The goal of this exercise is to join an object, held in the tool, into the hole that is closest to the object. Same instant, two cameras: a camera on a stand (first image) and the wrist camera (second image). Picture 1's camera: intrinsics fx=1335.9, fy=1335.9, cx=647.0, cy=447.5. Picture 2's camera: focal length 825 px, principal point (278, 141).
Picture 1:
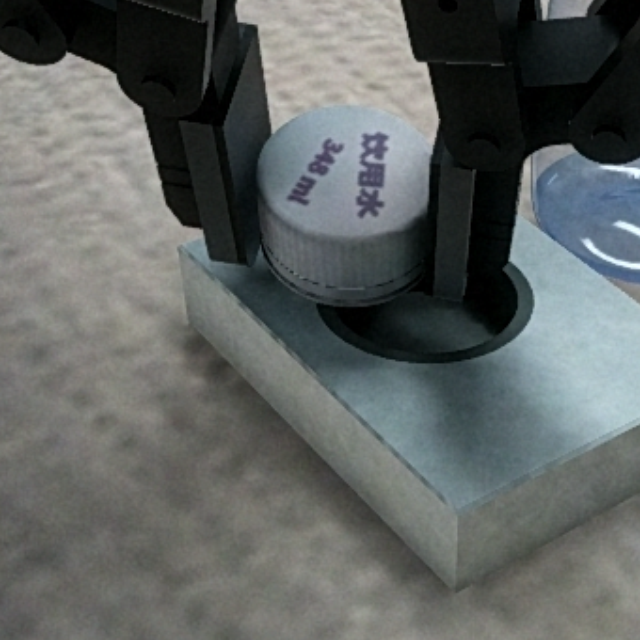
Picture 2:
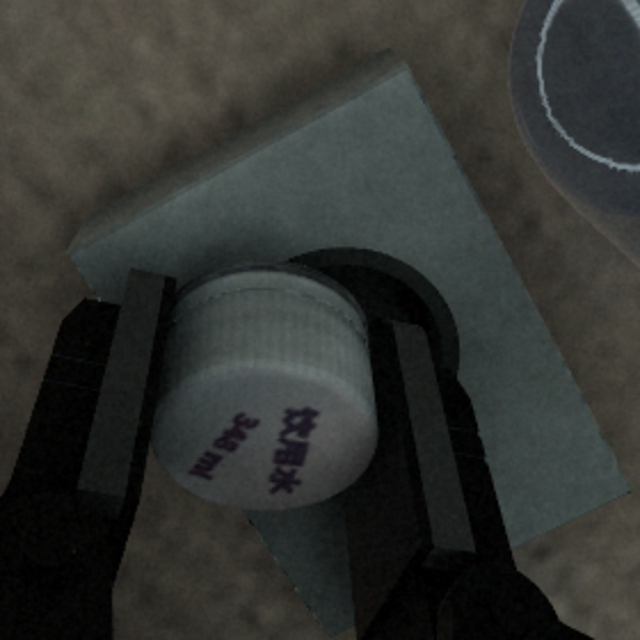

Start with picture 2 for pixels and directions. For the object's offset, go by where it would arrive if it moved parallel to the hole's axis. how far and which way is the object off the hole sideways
12 mm left
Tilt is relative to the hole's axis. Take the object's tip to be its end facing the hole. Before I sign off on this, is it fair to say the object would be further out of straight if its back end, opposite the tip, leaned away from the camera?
Yes
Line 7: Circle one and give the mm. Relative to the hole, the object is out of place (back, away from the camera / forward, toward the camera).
Forward, toward the camera, 10 mm
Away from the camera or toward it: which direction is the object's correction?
Away from the camera.
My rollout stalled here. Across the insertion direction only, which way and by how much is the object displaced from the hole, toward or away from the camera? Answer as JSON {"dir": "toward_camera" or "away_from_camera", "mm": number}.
{"dir": "toward_camera", "mm": 10}
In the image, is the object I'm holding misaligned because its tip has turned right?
Yes
